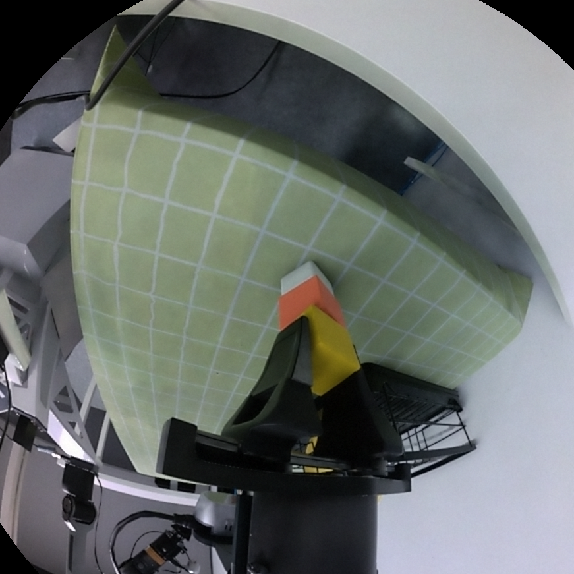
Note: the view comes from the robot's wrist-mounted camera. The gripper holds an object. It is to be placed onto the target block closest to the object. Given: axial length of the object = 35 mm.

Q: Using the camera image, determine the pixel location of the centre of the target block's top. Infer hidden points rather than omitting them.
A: [315, 332]
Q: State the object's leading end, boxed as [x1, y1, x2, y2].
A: [276, 303, 347, 357]
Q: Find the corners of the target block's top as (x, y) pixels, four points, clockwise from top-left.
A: [278, 330], [323, 305], [348, 334], [307, 355]
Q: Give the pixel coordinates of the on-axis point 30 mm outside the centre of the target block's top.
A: [321, 368]
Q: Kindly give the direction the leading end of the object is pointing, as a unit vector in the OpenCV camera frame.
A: [-0.13, -0.63, 0.76]
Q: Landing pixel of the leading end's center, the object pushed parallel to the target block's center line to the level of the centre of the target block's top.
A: [312, 329]
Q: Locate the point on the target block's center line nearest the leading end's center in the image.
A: [315, 336]
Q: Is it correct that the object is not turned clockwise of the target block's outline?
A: Yes
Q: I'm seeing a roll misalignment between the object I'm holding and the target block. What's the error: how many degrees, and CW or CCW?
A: 12° CCW
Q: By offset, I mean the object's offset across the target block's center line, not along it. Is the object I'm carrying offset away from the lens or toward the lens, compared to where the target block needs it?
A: It's offset toward the lens.
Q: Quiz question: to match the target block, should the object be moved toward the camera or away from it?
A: Away from it
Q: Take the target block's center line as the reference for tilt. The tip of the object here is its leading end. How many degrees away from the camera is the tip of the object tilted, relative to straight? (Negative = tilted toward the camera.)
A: 6°
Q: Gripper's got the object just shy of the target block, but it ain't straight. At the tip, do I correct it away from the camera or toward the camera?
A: Toward
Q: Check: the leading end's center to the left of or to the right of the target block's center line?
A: Left
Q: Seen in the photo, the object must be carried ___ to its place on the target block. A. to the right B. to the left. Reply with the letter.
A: A
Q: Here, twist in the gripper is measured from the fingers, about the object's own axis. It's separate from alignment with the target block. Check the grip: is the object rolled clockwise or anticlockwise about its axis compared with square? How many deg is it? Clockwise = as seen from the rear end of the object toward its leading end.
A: Clockwise, 5°
